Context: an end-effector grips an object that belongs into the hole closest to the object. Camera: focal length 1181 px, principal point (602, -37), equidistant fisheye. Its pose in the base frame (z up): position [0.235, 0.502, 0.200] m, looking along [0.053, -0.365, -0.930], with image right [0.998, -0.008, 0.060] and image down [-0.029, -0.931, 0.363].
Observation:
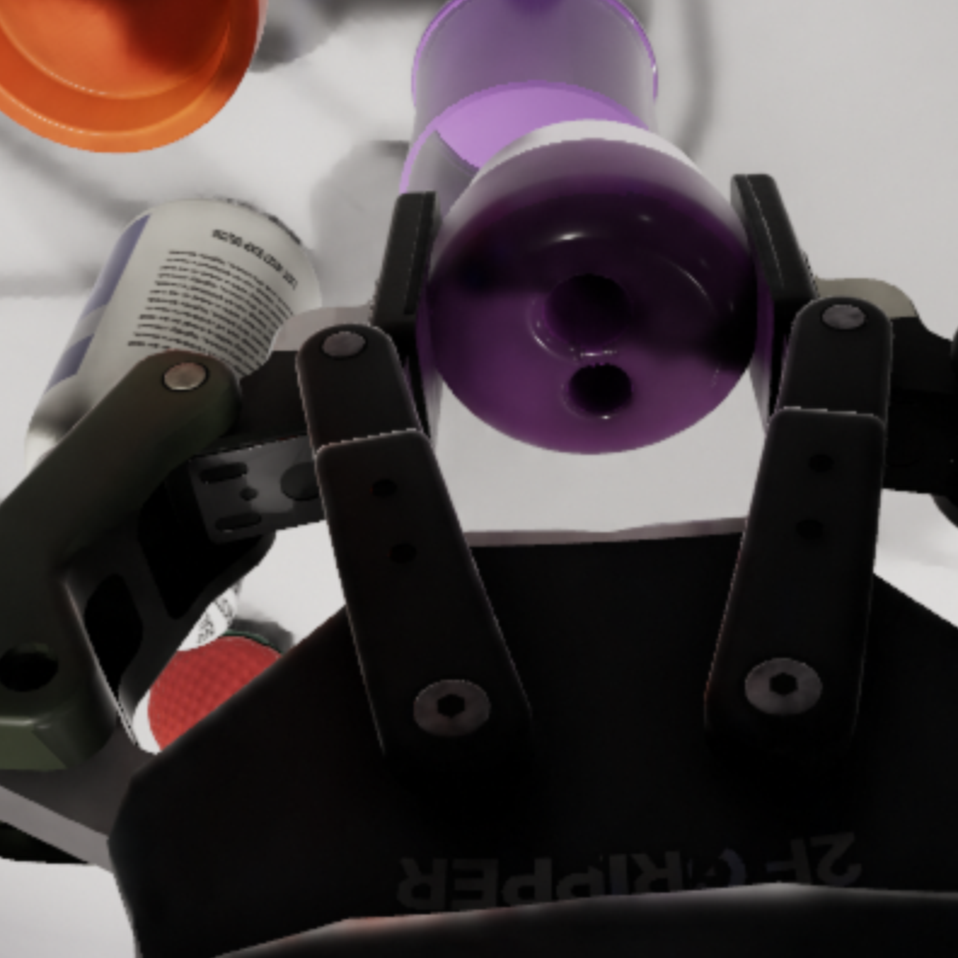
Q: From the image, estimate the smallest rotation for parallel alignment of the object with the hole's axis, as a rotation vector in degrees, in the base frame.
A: [4, 1, 0]

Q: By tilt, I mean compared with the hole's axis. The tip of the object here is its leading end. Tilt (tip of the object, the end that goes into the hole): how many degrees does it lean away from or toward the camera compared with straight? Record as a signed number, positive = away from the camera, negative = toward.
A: 3.7°

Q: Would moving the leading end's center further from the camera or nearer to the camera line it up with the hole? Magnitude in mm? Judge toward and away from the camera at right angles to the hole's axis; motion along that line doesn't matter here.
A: nearer, 0.4 mm

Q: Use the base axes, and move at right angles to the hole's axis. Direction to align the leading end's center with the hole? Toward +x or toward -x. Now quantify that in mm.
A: -x, 7.7 mm

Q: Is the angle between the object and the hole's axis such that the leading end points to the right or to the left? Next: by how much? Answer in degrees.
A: right, 1.1°

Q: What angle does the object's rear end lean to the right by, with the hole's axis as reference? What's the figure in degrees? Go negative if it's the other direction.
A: -1.1

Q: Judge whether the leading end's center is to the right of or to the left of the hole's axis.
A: right

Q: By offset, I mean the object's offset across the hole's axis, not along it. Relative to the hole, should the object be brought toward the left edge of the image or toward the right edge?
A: It should be brought toward the left edge.
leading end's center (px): (588, 238)
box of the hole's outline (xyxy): [406, 88, 665, 304]
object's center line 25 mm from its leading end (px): (594, 334)
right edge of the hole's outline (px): (667, 195)
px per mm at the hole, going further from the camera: 5.3
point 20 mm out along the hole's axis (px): (538, 277)
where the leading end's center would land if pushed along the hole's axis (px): (585, 202)
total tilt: 3.8°
